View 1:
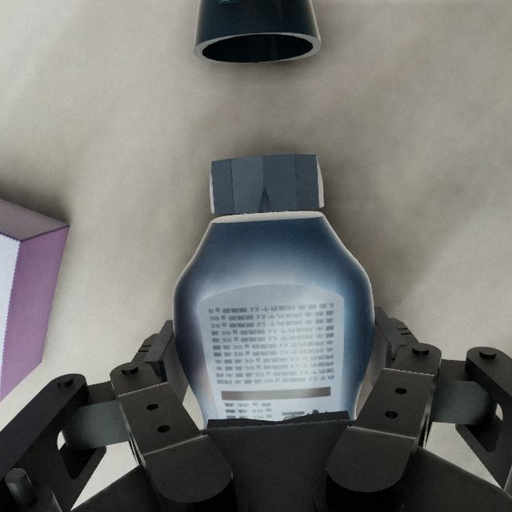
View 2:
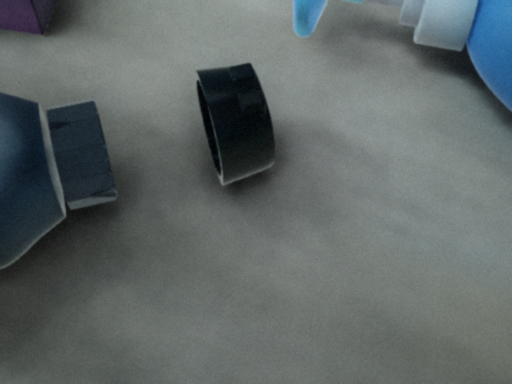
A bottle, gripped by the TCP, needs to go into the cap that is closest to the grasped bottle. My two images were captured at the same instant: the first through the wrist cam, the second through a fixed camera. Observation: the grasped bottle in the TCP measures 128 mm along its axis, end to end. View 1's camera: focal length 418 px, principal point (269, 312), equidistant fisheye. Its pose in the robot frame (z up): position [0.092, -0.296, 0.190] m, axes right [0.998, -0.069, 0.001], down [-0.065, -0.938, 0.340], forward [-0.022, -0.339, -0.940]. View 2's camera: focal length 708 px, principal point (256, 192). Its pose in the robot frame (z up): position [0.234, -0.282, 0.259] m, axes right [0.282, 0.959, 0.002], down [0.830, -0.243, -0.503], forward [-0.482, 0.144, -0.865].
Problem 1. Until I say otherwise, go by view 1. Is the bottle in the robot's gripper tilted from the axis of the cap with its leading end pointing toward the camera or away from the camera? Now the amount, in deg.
Away, 3°
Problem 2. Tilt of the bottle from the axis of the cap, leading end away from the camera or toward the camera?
Away
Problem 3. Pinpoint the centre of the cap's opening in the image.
(257, 49)
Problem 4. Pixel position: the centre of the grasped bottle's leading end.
(264, 158)
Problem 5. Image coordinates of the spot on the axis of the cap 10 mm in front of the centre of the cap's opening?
(259, 79)
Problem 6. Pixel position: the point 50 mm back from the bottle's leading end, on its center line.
(273, 312)
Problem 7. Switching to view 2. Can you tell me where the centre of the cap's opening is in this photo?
(208, 128)
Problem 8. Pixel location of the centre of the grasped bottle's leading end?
(106, 148)
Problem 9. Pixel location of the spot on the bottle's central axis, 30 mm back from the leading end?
(16, 166)
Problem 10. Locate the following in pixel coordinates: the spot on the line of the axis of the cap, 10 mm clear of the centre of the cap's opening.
(180, 134)
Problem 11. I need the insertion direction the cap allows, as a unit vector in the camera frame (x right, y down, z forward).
[0.96, -0.24, 0.13]
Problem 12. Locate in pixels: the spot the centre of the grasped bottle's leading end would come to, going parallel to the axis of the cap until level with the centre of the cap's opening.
(208, 125)
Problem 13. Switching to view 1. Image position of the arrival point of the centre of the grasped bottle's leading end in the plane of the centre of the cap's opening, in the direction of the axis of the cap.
(257, 48)
